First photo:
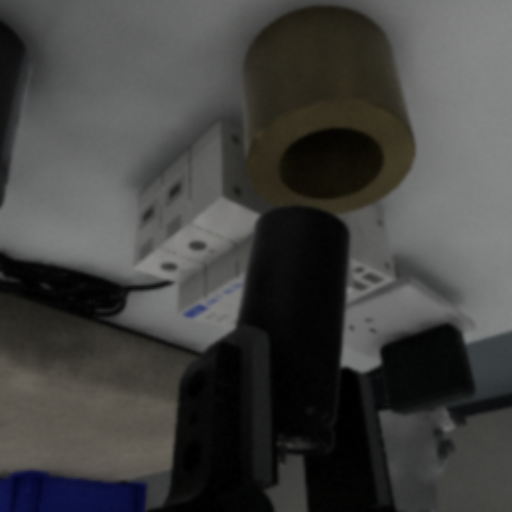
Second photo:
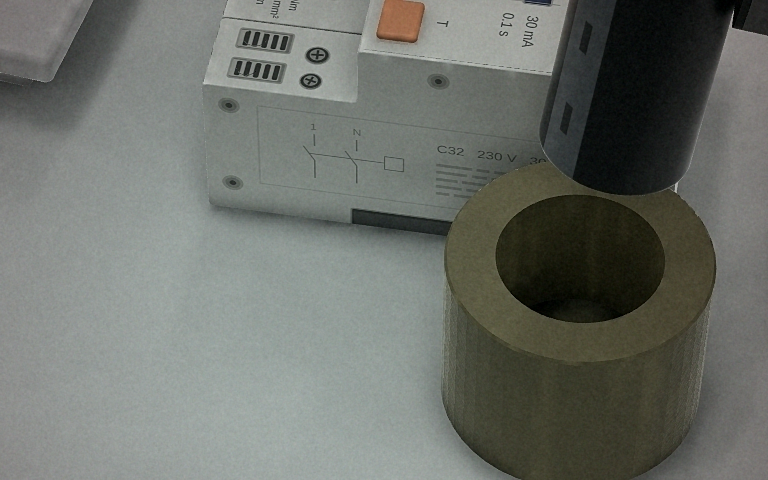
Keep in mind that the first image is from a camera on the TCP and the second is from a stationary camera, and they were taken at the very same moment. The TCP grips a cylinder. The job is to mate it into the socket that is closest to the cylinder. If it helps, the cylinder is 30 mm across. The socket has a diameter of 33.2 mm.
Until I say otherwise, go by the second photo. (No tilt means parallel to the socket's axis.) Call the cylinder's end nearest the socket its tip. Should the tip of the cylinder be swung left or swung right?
It should be swung right.
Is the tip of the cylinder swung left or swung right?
It's swung left.
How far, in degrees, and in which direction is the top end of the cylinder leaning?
7° to the right
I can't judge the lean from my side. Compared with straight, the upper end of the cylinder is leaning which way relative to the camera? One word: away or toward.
away
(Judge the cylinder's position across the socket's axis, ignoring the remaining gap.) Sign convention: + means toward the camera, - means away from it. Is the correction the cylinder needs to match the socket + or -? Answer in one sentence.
The correction is +.
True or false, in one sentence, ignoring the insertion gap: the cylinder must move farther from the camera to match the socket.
False, it must not move farther from the camera.
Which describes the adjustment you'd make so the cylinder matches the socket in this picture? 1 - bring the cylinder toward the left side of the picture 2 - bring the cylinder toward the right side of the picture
1
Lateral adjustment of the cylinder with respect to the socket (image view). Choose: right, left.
Left
